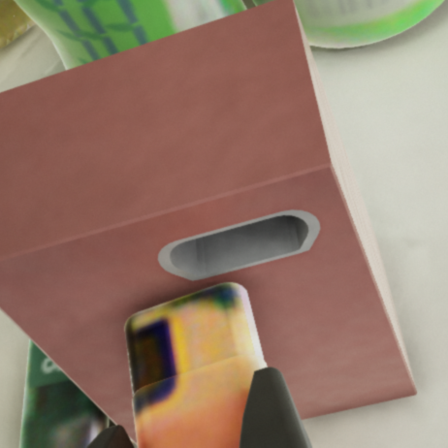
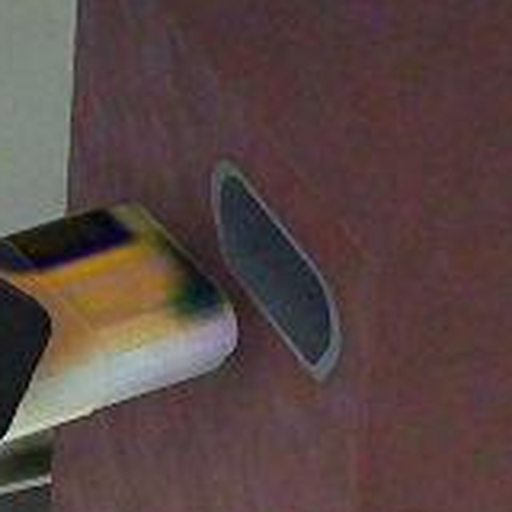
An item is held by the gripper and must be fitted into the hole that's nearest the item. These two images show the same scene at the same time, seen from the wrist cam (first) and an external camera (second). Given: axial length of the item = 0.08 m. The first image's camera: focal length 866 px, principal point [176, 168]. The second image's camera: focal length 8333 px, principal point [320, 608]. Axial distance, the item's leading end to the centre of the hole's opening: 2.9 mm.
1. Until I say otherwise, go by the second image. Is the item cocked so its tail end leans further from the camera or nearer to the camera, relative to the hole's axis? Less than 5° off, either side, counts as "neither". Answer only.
neither
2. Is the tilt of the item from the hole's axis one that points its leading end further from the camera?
yes
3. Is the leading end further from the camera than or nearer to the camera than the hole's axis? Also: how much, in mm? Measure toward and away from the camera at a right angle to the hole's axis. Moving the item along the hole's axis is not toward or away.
further, 15.9 mm
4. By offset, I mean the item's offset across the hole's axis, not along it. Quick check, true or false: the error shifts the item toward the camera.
False
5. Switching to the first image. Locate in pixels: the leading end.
[186, 309]
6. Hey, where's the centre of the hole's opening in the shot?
[239, 246]
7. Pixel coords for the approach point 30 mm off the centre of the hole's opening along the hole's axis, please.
[261, 418]
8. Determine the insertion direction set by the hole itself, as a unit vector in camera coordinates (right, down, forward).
[-0.05, -0.74, 0.67]
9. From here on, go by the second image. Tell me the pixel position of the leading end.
[180, 281]
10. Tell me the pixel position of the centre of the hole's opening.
[274, 271]
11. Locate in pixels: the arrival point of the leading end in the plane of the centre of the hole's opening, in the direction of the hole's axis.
[208, 274]
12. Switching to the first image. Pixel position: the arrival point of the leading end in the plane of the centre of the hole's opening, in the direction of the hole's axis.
[185, 294]
